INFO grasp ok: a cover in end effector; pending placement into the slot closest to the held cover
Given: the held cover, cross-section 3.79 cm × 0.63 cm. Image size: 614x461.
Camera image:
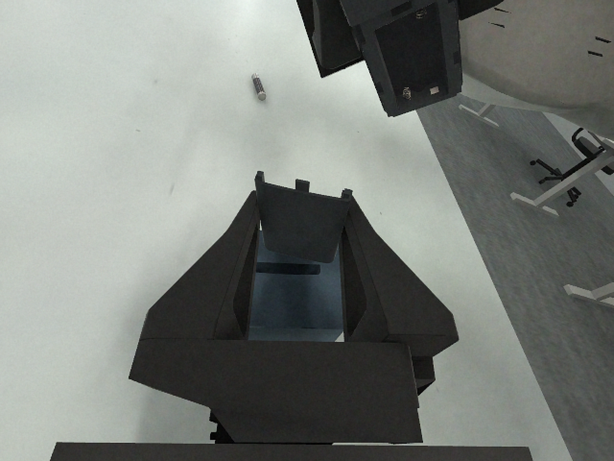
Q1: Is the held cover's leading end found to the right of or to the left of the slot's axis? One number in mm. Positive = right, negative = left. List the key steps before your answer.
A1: Leading end at [299, 253], slot at [287, 268]
Gap along the axis ≈ 15.4 mm
Pushed straight in, it lands at [296, 266]
Its miss has a component of 8.6 px right
Scale that way ≈ 1.74 px/mm
Offset = 8.6 / 1.74 = 4.9 mm
=> 4.9
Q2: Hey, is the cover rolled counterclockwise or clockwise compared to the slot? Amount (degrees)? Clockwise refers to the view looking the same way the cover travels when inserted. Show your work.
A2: Across its leading end, its midline runs from [267, 246] to [331, 260]
Matched to the slot, that would run from [265, 253] to [332, 254]
So it's rolled about 13° clockwise
=> 13° clockwise
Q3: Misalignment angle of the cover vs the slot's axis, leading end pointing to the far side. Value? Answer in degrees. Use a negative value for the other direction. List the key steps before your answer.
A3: If it were straight, the cover would be seen about 28° from end-on
It's seen about 26° from end-on
Its back end leans 28 - 26 = 2° to the near side, so its leading end points to the far side
=> 2
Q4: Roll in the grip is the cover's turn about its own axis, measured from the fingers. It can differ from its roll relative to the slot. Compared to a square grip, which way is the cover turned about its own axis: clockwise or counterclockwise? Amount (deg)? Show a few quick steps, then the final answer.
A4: Across its leading end, its midline runs from [267, 246] to [331, 260]
Square in the fingers, that would run from [265, 252] to [332, 254]
So it's rolled about 12° clockwise
=> 12° clockwise
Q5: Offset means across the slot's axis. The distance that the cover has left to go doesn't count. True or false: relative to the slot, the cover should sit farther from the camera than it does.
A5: False
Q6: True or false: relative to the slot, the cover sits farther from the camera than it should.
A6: True
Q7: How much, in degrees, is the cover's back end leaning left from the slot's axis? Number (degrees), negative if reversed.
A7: 4
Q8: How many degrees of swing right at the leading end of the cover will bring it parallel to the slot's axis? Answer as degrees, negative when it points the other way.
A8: -4
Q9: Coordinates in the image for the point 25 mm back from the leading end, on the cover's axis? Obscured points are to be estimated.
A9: [300, 229]
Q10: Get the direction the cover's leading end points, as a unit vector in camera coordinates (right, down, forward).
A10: [-0.05, 0.51, 0.86]
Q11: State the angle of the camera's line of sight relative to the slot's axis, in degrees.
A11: 25
